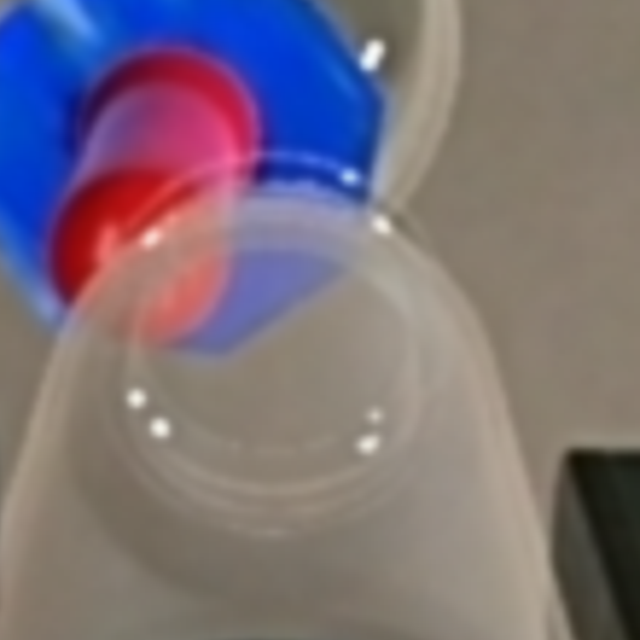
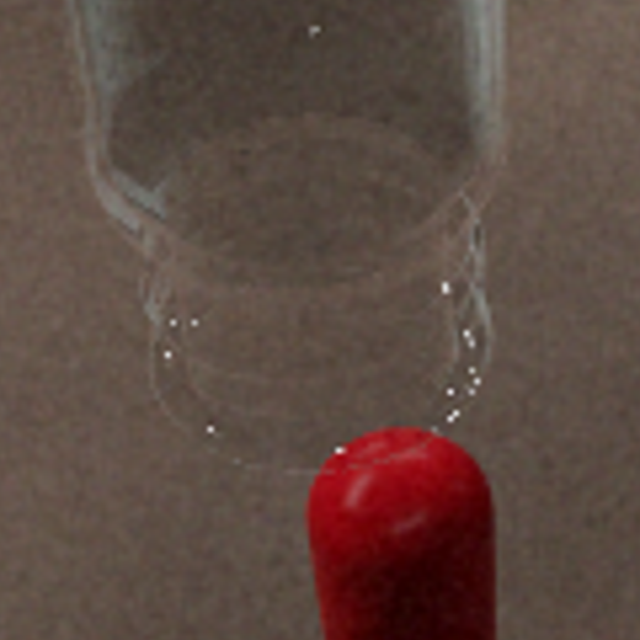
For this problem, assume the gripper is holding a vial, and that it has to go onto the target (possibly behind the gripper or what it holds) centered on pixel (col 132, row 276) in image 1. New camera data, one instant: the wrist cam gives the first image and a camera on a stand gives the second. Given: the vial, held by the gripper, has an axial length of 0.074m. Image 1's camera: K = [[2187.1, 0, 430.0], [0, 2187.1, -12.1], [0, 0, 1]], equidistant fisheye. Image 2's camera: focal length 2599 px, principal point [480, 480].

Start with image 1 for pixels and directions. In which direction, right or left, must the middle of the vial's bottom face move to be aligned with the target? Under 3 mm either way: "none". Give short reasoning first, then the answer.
Leading end at [274, 318], target at [132, 276]
Gap along the axis ≈ 1.3 mm
Pushed straight on, it lands at [274, 312]
Its miss has a component of 146.2 px right
Scale that way ≈ 14.84 px/mm
Offset = 146.2 / 14.84 = 9.9 mm
Answer: left
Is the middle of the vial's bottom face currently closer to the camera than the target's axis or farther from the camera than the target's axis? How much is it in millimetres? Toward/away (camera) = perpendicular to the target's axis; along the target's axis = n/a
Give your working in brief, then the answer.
Image 1: leading end at [274, 318], target at [132, 276]
Image 2: leading end at [322, 361], target at [396, 459]
Let g be the gap along the axis, d the offset away from image 1's camera, and s the offset to the right in image 1
s ≈ 9.9 mm
In image 1 it looks 0.4 mm out along the axis: 0.29 g + 0.95 d - 0.11 s = 0.4
In image 2 it looks 7.1 mm out along the axis: 0.72 g + 0.38 d + 0.58 s = 7.1
Solving: g = 1.3 mm, d = 1.2 mm
Answer: farther, 1.2 mm
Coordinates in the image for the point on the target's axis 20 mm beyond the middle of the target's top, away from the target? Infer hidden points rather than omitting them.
[108, 373]
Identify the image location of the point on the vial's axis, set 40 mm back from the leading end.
[270, 564]
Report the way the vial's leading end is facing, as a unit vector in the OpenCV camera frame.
[-0.06, -0.16, 0.99]
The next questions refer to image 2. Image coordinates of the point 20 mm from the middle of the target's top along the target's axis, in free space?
[376, 222]
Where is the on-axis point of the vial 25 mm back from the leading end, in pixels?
[290, 55]
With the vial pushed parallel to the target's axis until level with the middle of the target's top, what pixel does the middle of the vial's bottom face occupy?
[323, 375]
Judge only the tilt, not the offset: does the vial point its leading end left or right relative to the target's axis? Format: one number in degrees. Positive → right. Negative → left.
0
